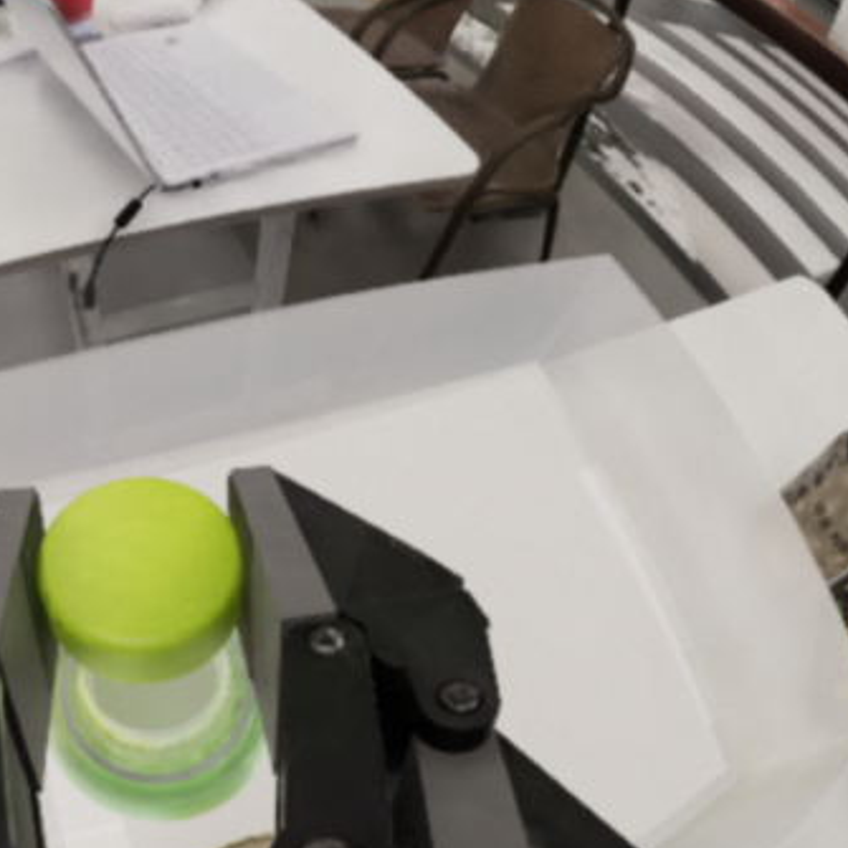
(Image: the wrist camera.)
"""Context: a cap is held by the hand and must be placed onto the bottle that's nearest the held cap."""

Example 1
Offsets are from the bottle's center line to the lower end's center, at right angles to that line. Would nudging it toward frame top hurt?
Yes
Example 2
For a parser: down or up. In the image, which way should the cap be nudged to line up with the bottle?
down
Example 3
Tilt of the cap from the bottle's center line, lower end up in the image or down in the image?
Down
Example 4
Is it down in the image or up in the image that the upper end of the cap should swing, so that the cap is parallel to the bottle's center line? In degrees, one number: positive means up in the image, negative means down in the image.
-10
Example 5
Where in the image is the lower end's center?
(143,595)
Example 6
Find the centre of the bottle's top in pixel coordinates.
(152,662)
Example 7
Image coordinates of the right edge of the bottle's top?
(223,660)
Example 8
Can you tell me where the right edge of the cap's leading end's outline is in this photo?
(241,591)
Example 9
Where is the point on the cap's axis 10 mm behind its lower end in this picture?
(139,562)
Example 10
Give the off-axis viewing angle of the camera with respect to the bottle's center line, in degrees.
13
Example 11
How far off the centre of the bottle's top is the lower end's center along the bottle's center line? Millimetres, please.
Unclear from nearly end-on: about 11 to 24 mm. A look from the side would help.
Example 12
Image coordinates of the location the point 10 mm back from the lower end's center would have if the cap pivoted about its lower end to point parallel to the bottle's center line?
(140,572)
